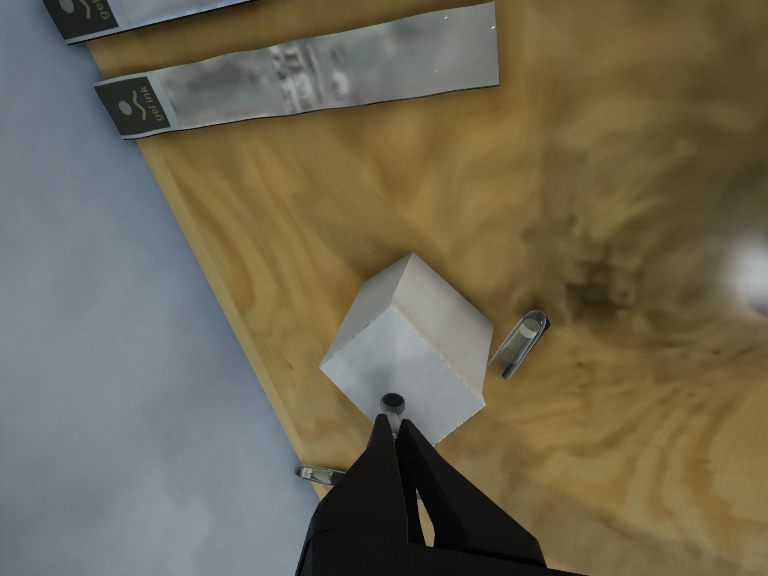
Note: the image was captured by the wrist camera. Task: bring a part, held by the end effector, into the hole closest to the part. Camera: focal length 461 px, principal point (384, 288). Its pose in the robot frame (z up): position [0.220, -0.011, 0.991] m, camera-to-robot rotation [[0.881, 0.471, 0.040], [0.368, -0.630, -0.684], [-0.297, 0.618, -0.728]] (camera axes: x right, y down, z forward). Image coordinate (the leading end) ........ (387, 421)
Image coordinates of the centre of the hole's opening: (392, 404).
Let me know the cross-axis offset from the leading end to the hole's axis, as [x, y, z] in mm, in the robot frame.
[-0.7, 4.2, -2.5]
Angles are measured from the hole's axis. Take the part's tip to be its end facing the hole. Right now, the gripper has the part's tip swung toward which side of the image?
Left
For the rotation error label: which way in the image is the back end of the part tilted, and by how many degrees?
Right, 11°
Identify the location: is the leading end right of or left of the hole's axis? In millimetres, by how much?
left, 1.2 mm
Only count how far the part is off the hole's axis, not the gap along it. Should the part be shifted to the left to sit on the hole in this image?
No
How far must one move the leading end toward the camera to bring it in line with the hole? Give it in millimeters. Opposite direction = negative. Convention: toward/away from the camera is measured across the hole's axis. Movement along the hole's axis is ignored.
4.8
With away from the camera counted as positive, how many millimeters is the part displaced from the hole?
4.8 mm
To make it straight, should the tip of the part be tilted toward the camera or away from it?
The tip should be tilted 8° toward the camera.
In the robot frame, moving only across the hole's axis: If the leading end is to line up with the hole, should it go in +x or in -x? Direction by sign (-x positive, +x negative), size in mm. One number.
0.7
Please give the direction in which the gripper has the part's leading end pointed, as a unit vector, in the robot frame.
[-0.12, -0.68, -0.73]
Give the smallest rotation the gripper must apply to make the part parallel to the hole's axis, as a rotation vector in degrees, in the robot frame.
[12, -6, 4]
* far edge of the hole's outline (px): (391, 416)
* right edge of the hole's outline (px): (405, 406)
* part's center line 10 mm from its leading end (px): (391, 431)
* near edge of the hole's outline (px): (393, 392)
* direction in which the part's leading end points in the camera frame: [-0.14, -0.08, 0.99]
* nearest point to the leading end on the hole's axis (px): (391, 411)
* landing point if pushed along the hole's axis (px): (388, 415)
